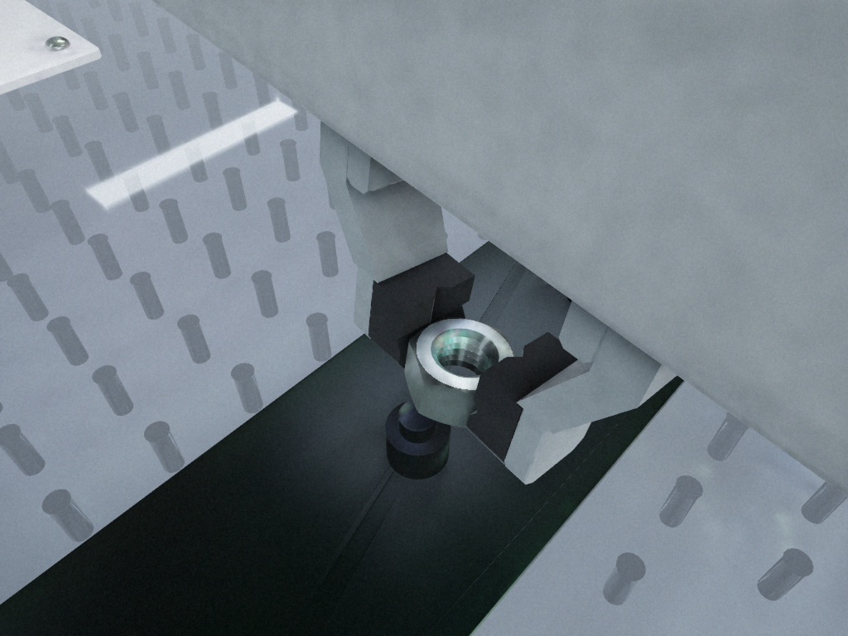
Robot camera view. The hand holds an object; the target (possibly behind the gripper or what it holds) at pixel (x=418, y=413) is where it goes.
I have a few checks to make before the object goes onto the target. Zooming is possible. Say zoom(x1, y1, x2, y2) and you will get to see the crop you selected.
zoom(360, 310, 540, 490)
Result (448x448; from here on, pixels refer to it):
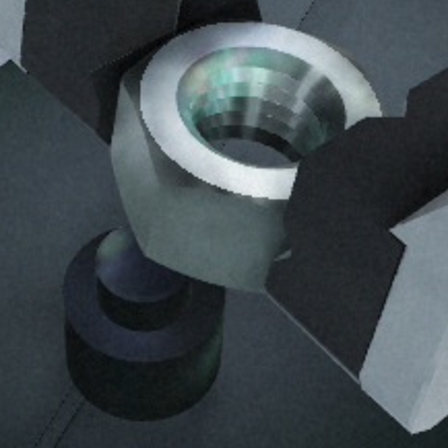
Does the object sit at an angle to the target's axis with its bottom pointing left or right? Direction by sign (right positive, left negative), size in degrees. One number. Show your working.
Bottom at (239, 195)
10 mm back along its center line: (260, 107)
If it were straight, that would be at (246, 115)
The difference has a component of 14.7 px right
At about 13.5 px/mm, that's 14.7 / 13.5 = 1.1 mm
Its rear end leans asin(1.1 / 10) = 6° that way, so its bottom points left
=> -6
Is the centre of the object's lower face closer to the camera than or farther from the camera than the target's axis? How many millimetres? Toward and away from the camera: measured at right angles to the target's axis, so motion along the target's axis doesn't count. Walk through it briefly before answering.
Bottom at (239, 195), target at (144, 258)
Gap along the axis ≈ 13.0 mm
Pushed straight on, it lands at (232, 287)
Its miss has a component of 24.7 px closer to the camera
Scale that way ≈ 9.87 px/mm
Offset = 24.7 / 9.87 = 2.5 mm
=> 2.5 mm closer
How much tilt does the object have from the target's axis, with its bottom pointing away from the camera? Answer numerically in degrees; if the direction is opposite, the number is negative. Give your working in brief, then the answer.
Bottom at (239, 195)
10 mm back along its center line: (260, 107)
If it were straight, that would be at (246, 115)
The difference has a component of 9.2 px farther from the camera
At about 10.39 px/mm, that's 9.2 / 10.39 = 0.9 mm
Its rear end leans asin(0.9 / 10) = 5° that way, so its bottom points closer to the camera
=> -5
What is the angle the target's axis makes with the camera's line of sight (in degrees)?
34
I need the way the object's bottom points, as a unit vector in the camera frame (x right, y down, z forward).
[-0.12, 0.73, 0.67]
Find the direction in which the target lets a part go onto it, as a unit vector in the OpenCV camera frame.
[-0.01, 0.68, 0.74]
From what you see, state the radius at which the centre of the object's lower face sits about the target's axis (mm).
8.0
